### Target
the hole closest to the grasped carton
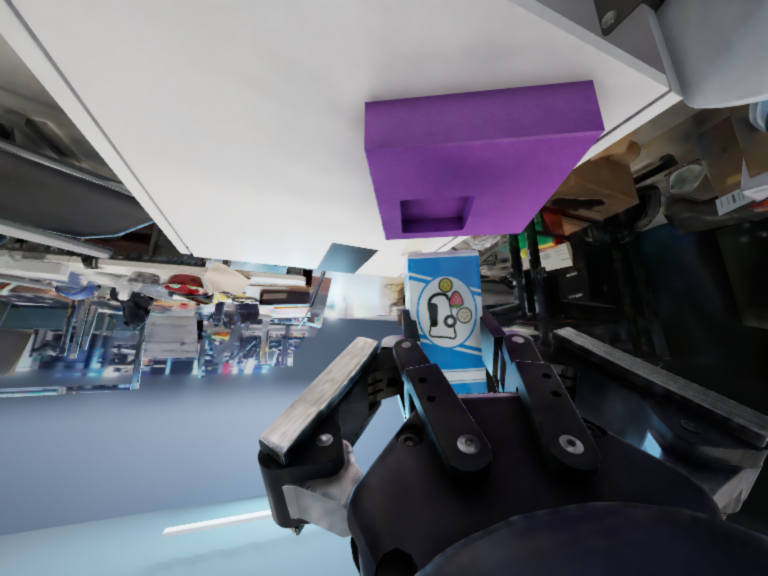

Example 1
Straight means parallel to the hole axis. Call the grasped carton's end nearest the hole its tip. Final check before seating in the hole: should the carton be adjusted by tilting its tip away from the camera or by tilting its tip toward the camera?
It should be adjusted by tilting its tip 15° away from the camera.
